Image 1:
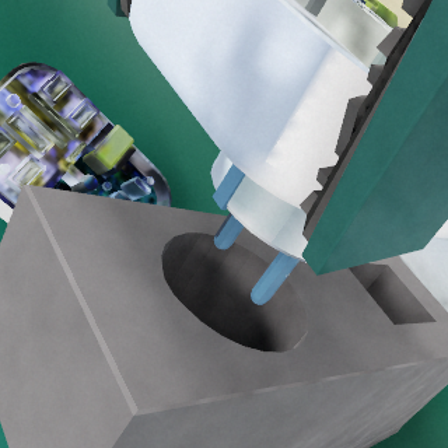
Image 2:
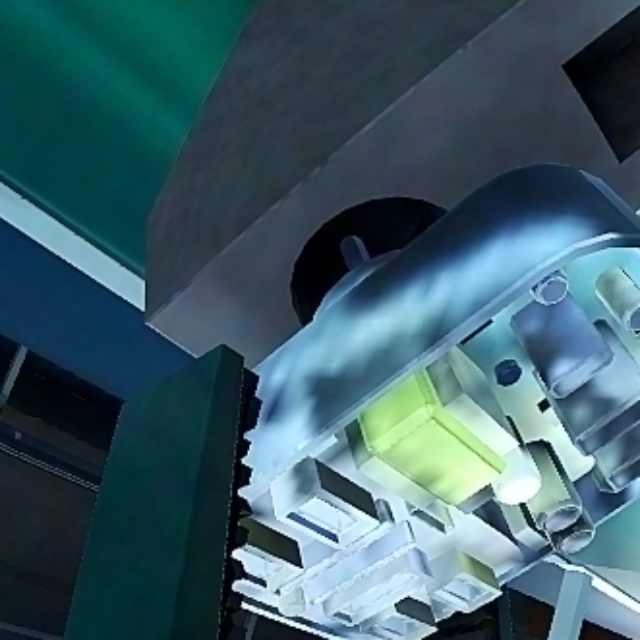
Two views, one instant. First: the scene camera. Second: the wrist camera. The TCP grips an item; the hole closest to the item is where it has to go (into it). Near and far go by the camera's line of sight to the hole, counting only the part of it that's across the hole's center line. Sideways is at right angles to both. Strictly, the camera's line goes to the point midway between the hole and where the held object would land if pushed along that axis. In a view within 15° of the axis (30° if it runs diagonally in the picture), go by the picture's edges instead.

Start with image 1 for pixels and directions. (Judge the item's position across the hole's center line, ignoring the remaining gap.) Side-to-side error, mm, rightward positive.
-3 mm
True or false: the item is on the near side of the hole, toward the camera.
False
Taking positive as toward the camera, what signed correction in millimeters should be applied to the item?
+3 mm
